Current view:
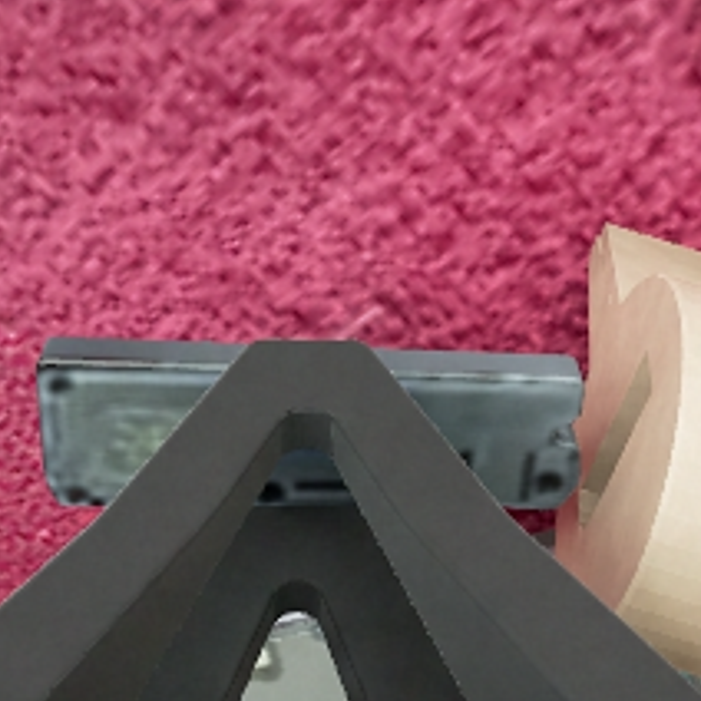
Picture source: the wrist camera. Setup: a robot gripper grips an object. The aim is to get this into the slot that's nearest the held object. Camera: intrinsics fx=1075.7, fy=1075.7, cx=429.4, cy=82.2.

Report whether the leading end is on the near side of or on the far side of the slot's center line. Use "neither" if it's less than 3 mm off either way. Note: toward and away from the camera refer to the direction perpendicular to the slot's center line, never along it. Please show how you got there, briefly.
Leading end at [582, 434], slot at [612, 446]
Gap along the axis ≈ 4.2 mm
Pushed straight in, it lands at [614, 444]
Its miss has a component of 0.8 px to the near side
Scale that way ≈ 2.28 px/mm
Offset = 0.8 / 2.28 = 0.4 mm
So: neither
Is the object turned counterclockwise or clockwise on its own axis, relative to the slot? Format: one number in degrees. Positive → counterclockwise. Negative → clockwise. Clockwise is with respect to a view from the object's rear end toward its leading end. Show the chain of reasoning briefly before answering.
Across its leading end, its midline runs from [573, 491] to [593, 375]
Matched to the slot, that would run from [572, 488] to [593, 377]
So it's rolled about 2° counterclockwise
So: 2
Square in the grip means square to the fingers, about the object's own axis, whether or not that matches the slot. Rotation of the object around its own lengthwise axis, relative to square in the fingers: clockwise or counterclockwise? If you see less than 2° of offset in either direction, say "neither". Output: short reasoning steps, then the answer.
Across its leading end, its midline runs from [573, 491] to [593, 375]
Square in the fingers, that would run from [572, 487] to [594, 379]
So it's rolled about 4° counterclockwise
So: Counterclockwise
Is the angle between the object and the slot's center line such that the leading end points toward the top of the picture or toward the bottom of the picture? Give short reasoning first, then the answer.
Leading end at [582, 434]
50 mm back along its center line: [179, 429]
If it were straight, that would be at [201, 321]
The difference has a component of 109.8 px toward the bottom of the picture
At about 8.54 px/mm, that's 109.8 / 8.54 = 12.9 mm
Its rear end leans asin(12.9 / 50) = 15° that way, so its leading end points toward the top of the picture
So: Up
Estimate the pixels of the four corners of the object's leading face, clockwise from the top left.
[589, 364], [597, 387], [576, 504], [569, 478]
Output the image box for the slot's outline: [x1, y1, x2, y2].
[578, 350, 651, 529]
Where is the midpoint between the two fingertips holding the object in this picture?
[305, 421]
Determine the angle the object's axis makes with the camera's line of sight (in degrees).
76°
